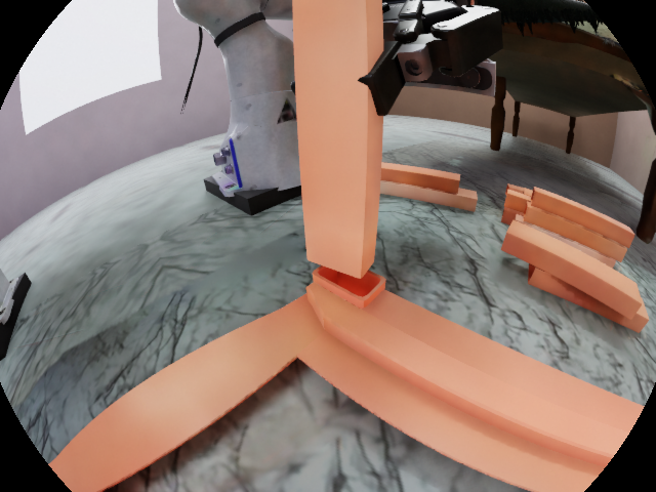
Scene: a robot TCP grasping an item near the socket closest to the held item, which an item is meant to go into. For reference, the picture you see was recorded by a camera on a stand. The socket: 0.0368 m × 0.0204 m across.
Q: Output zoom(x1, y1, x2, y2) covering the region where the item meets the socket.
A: zoom(160, 0, 550, 390)
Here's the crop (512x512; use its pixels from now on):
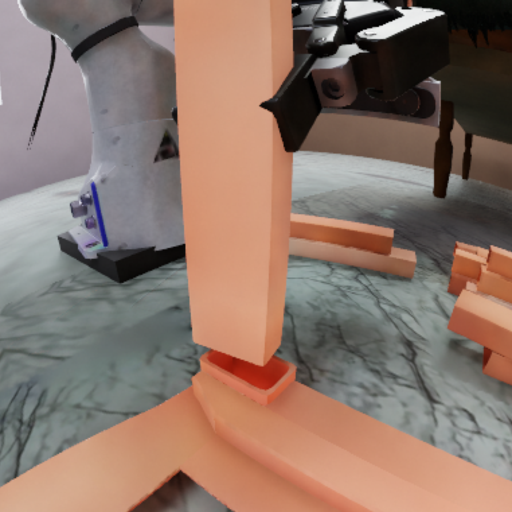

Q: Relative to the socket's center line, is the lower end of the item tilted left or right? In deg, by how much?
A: left, 2°

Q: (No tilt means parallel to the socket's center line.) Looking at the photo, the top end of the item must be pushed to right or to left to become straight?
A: left

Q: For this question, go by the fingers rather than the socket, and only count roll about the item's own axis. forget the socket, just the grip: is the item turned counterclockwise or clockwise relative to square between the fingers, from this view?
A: counterclockwise

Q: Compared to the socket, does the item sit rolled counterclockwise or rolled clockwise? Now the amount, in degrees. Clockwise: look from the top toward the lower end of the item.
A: counterclockwise, 11°

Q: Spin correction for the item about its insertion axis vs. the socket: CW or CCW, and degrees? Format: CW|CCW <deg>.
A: CW 11

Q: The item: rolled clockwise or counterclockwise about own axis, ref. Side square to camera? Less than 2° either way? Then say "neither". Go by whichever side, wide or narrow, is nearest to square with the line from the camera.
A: clockwise

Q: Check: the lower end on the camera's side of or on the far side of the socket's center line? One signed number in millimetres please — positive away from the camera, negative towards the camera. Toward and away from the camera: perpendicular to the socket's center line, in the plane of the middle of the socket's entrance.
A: 4
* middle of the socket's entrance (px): (247, 362)
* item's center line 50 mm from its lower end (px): (237, 233)
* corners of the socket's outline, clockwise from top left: (202, 358), (231, 338), (293, 367), (266, 393)
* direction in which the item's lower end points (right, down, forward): [0.02, 0.84, 0.54]
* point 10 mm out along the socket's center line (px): (246, 345)
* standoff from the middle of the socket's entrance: 9 mm
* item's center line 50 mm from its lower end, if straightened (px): (232, 233)
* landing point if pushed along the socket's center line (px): (237, 357)
